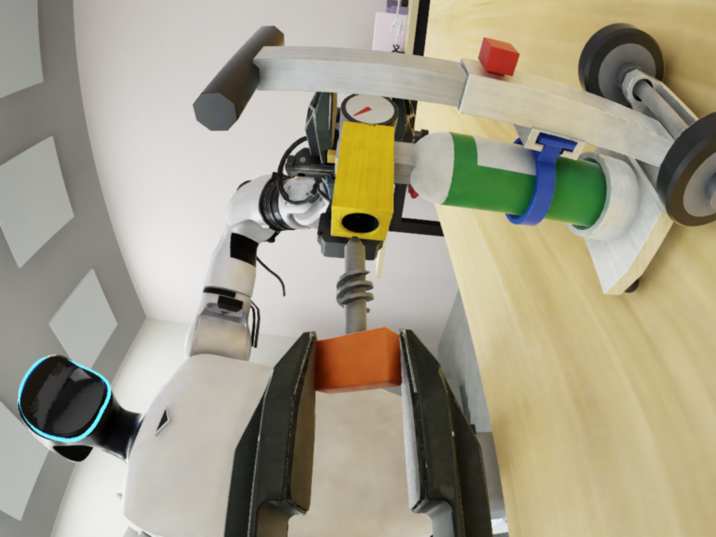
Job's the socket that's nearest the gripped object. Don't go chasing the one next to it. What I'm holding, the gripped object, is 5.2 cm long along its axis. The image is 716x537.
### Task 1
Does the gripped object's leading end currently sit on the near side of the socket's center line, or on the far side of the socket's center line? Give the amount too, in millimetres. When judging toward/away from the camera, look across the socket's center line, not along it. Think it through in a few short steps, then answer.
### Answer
Leading end at [354, 237], socket at [359, 224]
Gap along the axis ≈ 3.1 mm
Pushed straight in, it lands at [355, 229]
Its miss has a component of 5.8 px to the far side
Scale that way ≈ 1.52 px/mm
Offset = 5.8 / 1.52 = 3.8 mm
Answer: Far side, 3.8 mm

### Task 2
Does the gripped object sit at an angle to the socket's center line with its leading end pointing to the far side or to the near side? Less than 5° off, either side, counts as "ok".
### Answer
ok

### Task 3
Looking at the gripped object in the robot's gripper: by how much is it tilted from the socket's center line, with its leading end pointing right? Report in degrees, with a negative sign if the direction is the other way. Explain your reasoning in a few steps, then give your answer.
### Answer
Leading end at [354, 237]
50 mm back along its center line: [355, 382]
If it were straight, that would be at [344, 383]
The difference has a component of 10.7 px right
At about 3.41 px/mm, that's 10.7 / 3.41 = 3.1 mm
Its tail end leans asin(3.1 / 50) = 4° that way, so its leading end points left
Answer: -4
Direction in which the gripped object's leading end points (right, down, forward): [-0.01, -0.87, 0.49]
